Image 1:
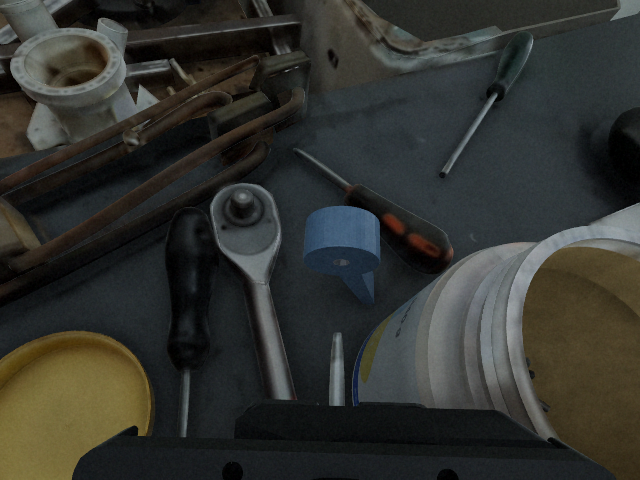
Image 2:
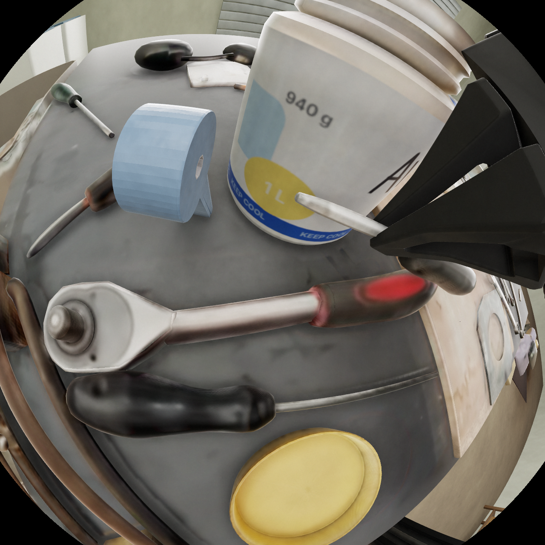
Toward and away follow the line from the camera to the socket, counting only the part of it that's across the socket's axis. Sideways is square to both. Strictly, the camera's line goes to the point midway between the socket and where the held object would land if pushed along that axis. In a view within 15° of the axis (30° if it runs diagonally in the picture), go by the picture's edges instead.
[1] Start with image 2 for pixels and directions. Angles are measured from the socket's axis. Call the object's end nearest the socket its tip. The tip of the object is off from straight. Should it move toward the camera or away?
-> away
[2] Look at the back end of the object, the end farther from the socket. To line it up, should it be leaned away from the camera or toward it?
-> Toward it
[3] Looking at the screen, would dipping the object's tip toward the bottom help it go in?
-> Yes
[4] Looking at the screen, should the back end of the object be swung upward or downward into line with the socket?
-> upward
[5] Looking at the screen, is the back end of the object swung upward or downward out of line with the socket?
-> downward
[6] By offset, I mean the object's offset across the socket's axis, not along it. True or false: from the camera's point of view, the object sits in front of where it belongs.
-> False
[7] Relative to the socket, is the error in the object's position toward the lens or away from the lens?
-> Away from the lens
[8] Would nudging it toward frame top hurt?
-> No
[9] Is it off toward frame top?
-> No
